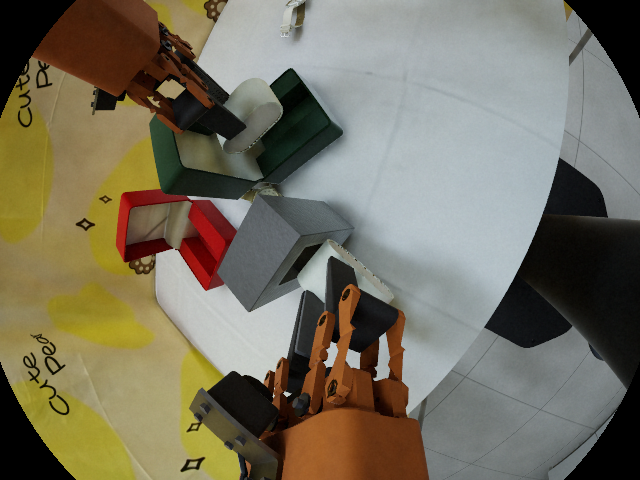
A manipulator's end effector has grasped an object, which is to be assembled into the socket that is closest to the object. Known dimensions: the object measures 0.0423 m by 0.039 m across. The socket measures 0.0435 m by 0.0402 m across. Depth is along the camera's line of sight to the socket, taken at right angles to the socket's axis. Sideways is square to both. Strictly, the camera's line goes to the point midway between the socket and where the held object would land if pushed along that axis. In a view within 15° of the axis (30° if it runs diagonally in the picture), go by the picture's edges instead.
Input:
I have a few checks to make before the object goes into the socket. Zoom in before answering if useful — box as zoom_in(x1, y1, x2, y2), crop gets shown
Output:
zoom_in(250, 190, 370, 310)
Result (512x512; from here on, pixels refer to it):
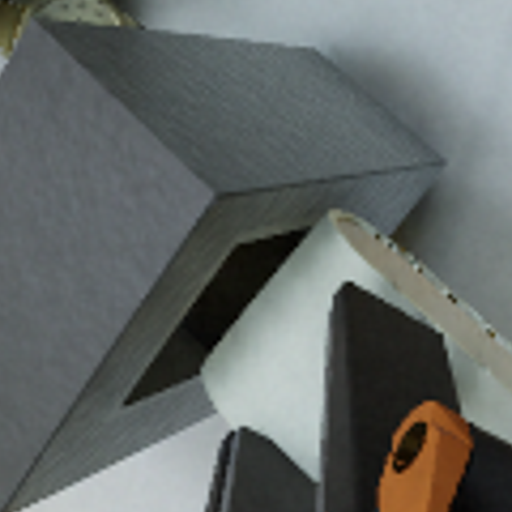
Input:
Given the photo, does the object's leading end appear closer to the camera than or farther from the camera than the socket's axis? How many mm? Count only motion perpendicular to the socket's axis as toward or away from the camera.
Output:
Can't tell exactly from this view: probably between 3 mm farther and 17 mm farther. A closer look or another angle would help.
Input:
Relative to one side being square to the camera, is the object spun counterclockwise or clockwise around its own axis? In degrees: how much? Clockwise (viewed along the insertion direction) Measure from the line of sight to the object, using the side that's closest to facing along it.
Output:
Counterclockwise, 16°
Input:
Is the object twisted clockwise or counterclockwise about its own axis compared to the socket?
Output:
Clockwise
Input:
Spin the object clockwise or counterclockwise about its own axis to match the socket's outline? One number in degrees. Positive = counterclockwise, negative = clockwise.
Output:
9
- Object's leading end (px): (271, 284)
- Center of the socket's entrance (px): (227, 313)
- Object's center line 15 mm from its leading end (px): (323, 332)
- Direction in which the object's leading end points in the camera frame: [-0.71, -0.64, 0.28]
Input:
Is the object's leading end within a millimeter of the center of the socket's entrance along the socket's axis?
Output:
Yes
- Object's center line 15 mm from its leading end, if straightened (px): (322, 333)
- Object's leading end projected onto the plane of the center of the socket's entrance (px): (271, 284)
